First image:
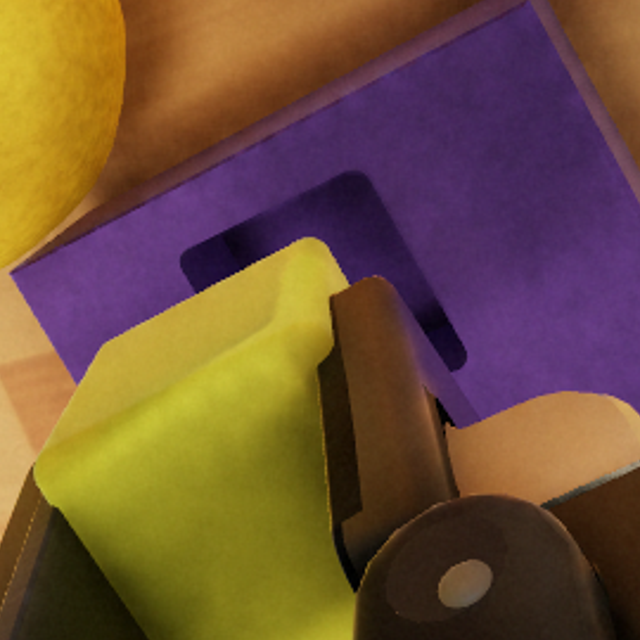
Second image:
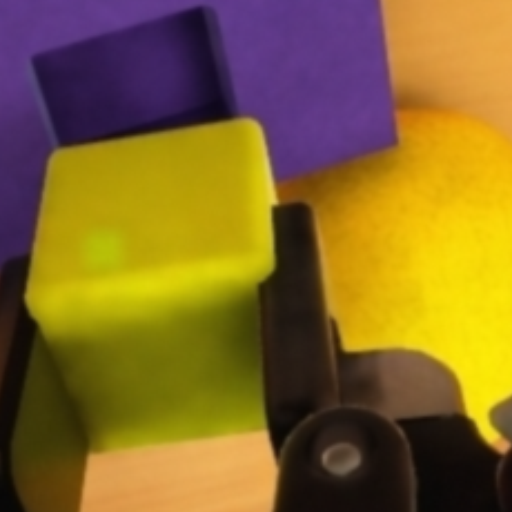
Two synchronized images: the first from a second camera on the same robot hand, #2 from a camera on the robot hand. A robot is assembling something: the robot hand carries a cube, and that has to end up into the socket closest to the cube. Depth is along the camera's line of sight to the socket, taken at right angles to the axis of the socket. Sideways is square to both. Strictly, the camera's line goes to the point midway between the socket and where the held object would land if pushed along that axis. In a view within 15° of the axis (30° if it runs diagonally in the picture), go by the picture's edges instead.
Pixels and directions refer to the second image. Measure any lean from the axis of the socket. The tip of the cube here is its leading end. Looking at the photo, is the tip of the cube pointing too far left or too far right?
It's pointing too far right.
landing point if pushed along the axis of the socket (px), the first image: (316, 304)
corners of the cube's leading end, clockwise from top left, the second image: (47, 144), (257, 109), (291, 267), (99, 297)
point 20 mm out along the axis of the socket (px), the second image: (166, 184)
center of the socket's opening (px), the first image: (318, 307)
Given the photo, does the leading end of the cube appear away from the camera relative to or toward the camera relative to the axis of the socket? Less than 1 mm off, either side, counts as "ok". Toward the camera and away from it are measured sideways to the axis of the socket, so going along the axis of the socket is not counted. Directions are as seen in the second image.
ok
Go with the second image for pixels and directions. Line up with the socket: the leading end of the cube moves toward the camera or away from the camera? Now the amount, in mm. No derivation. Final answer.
toward, 0.5 mm
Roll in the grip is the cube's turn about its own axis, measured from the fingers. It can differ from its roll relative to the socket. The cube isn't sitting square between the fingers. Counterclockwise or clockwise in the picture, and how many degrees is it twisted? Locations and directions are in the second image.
Clockwise, 2°
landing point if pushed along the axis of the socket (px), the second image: (141, 110)
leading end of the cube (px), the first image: (268, 394)
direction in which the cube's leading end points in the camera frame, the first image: [0.12, -0.19, 0.97]
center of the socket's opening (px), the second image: (140, 108)
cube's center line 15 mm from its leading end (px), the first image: (259, 460)
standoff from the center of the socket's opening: 25.0 mm
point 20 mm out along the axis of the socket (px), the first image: (281, 377)
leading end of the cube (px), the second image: (174, 208)
